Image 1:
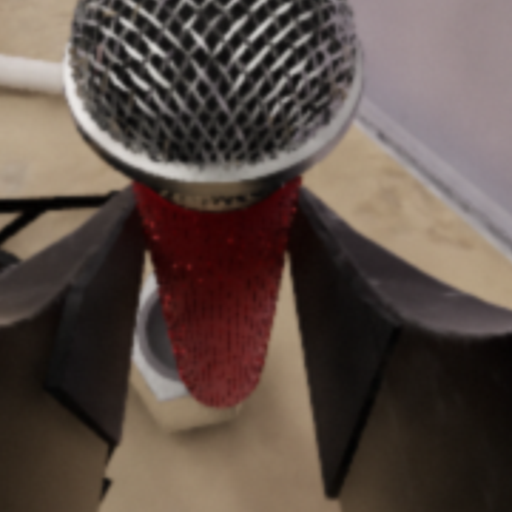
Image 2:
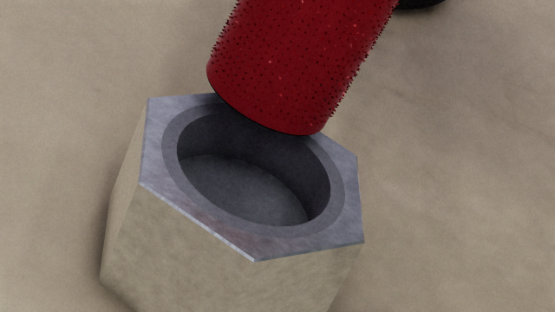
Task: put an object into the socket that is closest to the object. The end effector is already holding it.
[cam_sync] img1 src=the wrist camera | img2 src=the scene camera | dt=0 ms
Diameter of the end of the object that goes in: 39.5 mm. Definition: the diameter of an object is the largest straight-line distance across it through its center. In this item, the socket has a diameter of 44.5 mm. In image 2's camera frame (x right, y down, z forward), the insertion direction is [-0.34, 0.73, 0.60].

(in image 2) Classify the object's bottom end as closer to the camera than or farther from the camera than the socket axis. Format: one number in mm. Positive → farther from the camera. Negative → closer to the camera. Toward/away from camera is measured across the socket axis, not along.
24.0
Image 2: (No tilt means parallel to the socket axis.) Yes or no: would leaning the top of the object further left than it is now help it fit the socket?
yes
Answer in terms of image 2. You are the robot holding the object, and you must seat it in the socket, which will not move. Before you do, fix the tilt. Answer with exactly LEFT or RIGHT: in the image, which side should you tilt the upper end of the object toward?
LEFT
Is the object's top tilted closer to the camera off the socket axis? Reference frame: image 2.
No
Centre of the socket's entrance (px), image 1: [190, 324]
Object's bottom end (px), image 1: [220, 360]
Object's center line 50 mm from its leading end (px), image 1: [220, 327]
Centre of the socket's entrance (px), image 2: [254, 167]
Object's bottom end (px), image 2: [265, 95]
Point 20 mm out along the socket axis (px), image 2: [280, 112]
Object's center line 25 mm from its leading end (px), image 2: [304, 24]
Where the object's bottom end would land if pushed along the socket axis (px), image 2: [257, 112]
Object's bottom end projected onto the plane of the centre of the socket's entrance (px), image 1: [220, 366]
